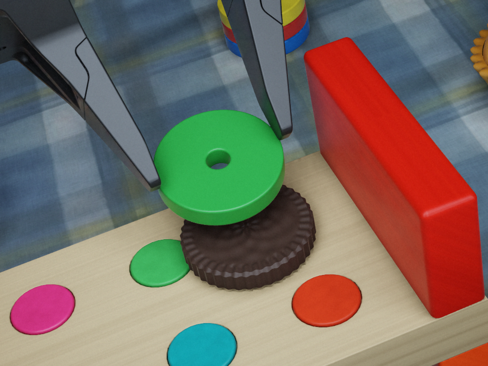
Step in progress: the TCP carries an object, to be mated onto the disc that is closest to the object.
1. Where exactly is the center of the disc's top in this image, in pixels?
(245, 223)
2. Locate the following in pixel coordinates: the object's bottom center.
(220, 173)
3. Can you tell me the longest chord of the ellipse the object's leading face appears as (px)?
129
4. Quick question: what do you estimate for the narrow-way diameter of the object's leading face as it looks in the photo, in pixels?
101
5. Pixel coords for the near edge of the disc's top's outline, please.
(257, 269)
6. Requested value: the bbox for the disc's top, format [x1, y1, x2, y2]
[180, 179, 310, 271]
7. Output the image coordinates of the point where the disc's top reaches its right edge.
(309, 207)
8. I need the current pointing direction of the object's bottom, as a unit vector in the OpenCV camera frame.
[0.10, 0.60, 0.79]
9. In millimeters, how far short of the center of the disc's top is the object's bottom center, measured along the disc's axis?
16 mm
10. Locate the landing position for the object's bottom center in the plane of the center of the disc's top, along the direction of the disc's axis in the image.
(229, 208)
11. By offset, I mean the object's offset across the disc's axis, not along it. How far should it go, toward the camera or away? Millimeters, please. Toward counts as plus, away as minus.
+9 mm
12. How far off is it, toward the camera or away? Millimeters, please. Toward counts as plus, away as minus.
-9 mm
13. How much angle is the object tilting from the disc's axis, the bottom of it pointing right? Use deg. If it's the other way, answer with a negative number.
-3
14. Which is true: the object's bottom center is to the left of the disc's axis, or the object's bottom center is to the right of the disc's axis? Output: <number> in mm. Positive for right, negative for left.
-4
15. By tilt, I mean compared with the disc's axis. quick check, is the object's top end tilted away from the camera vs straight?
no
